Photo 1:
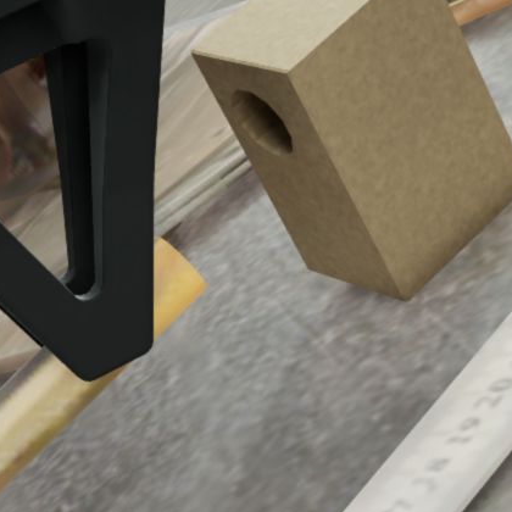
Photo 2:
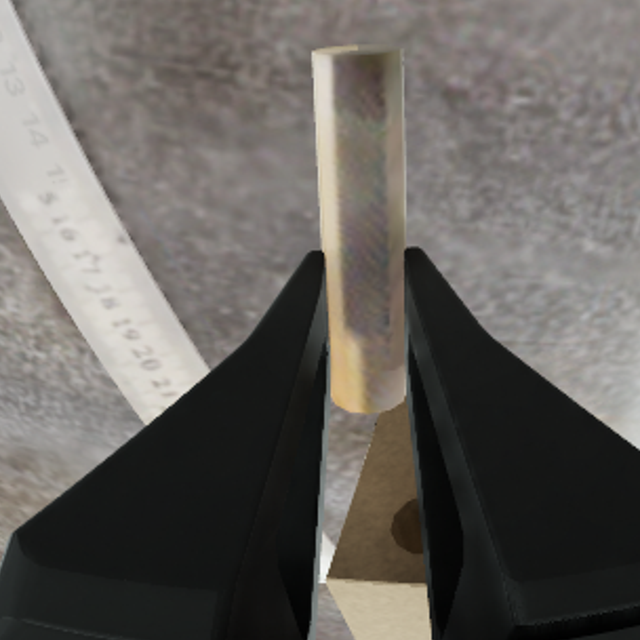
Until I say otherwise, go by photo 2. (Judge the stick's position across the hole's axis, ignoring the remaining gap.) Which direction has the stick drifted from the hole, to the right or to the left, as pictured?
It has drifted to the left.

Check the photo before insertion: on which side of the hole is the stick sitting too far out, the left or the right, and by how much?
The left, 4.5 mm

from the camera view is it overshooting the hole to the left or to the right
to the left

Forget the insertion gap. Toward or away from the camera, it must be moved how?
Toward the camera

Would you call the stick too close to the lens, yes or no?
No

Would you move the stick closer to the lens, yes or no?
Yes

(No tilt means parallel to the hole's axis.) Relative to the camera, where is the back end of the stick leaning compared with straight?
Away from the camera

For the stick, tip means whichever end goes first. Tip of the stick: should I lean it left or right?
Right.

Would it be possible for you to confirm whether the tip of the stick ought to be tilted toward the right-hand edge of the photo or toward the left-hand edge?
It ought to be tilted toward the right-hand edge.

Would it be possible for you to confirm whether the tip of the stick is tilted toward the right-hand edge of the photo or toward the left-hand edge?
It is tilted toward the left-hand edge.
